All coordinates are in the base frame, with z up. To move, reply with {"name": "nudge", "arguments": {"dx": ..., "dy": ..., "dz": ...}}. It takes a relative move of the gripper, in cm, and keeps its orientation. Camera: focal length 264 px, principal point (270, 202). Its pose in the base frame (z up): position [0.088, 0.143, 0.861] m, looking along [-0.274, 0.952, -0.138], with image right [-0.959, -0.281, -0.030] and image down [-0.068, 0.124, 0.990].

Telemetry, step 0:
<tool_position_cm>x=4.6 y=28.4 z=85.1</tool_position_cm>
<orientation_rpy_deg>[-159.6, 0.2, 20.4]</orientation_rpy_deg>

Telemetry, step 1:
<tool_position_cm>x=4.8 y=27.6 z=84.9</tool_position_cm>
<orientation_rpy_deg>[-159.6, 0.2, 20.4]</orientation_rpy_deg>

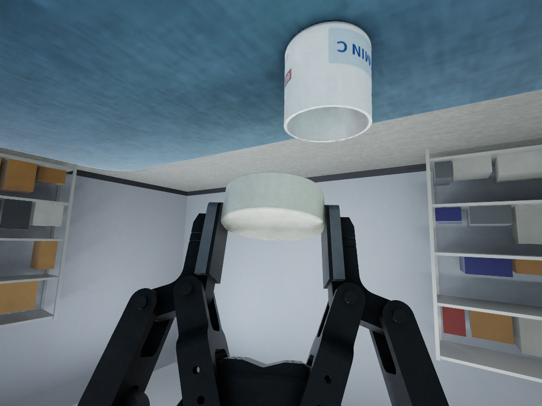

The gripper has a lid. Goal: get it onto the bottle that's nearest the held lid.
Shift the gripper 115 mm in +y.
{"name": "nudge", "arguments": {"dx": 0.0, "dy": 11.5, "dz": 0.0}}
